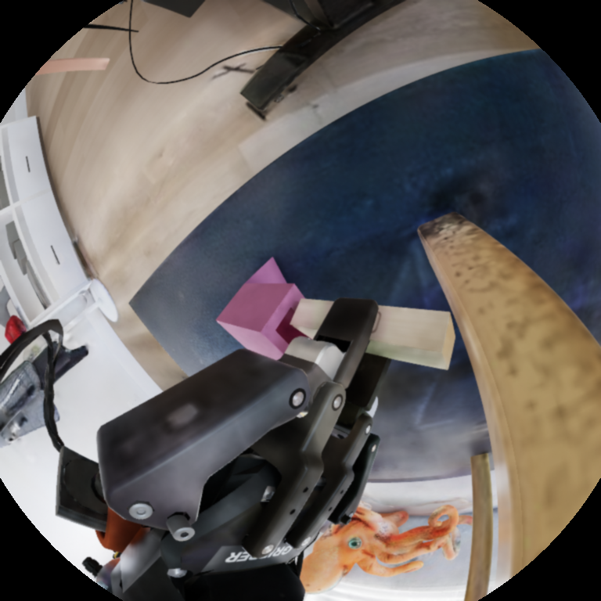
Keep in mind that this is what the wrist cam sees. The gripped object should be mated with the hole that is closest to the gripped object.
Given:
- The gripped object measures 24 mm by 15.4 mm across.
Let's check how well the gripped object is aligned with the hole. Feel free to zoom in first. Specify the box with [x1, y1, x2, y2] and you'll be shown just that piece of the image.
[250, 190, 480, 420]
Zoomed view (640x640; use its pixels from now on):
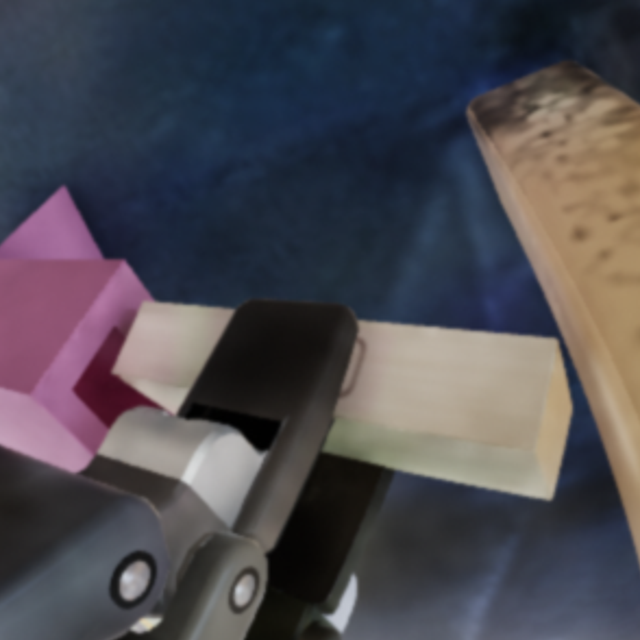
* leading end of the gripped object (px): (163, 363)
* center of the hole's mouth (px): (126, 394)
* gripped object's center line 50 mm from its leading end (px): (397, 402)
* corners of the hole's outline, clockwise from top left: (114, 324), (174, 398), (137, 459), (71, 390)
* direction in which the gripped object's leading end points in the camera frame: [-0.69, -0.07, 0.72]
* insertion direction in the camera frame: [-0.72, -0.05, 0.70]
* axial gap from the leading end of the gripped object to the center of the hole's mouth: 6 mm
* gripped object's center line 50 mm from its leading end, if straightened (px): (401, 396)
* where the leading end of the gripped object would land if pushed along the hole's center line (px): (142, 360)
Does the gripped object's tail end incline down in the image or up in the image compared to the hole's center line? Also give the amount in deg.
down, 1°
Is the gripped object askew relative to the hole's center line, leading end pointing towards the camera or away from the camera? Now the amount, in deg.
away, 1°
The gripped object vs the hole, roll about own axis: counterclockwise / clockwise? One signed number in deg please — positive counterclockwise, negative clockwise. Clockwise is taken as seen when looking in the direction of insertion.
12
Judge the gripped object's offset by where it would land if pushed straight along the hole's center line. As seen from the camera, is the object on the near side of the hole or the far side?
far
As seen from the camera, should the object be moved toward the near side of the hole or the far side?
near
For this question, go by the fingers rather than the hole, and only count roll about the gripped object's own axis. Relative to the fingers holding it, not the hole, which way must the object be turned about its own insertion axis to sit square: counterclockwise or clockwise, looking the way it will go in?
Clockwise
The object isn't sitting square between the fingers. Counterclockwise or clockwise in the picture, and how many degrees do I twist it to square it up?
Clockwise, 12°
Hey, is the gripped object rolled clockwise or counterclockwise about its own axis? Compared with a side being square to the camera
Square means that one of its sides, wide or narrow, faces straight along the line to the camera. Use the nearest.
clockwise
